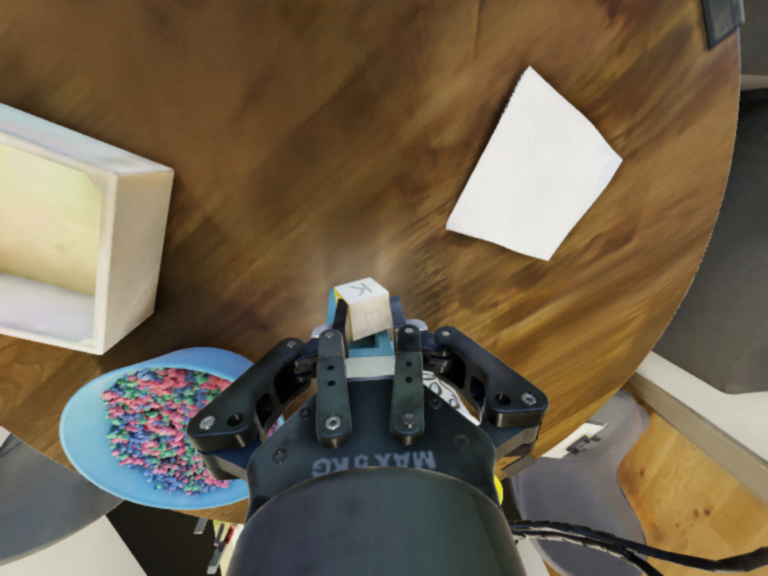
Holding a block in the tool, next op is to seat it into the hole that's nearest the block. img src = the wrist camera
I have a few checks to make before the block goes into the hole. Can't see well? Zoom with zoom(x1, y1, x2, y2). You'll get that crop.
zoom(310, 260, 420, 370)
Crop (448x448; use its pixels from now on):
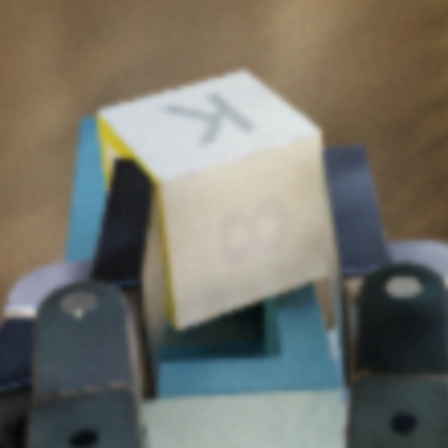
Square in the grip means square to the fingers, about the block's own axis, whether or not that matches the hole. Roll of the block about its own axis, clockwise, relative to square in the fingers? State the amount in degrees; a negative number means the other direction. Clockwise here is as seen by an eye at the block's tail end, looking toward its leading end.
-26
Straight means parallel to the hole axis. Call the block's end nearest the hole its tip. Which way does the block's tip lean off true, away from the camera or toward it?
Away
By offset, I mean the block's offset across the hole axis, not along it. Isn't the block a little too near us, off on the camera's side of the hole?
No
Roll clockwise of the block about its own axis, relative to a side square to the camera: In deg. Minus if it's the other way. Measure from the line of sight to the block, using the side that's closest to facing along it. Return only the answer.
-23
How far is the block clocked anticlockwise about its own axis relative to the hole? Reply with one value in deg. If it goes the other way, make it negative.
22
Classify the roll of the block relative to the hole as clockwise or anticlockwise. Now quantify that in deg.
anticlockwise, 22°
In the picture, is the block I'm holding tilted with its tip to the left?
No
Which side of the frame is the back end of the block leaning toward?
Left
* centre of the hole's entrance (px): [187, 310]
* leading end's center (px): [219, 264]
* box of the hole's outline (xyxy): [95, 262, 284, 365]
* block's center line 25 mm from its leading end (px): [208, 141]
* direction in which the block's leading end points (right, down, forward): [0.05, 0.89, 0.46]
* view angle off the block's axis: 56°
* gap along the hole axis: 0.004 m
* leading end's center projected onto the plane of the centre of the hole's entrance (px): [219, 282]
